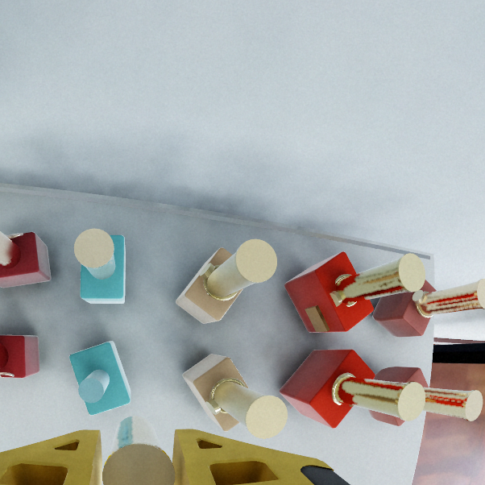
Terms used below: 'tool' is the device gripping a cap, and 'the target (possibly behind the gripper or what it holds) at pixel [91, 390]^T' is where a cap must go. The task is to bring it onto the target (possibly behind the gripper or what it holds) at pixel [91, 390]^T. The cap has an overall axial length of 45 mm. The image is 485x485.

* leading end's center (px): (135, 434)
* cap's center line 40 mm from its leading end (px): (138, 470)
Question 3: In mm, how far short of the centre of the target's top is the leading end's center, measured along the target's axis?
Unclear from nearly end-on: probably 13 to 28 mm. A side view would settle it.
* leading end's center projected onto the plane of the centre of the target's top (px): (134, 422)
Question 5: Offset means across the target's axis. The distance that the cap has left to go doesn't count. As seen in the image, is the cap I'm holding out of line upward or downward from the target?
downward
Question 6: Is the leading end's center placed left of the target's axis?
no
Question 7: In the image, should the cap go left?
Yes
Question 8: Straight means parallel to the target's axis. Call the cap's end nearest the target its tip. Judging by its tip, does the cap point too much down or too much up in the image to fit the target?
down
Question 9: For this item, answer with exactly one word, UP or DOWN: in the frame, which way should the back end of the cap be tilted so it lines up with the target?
DOWN
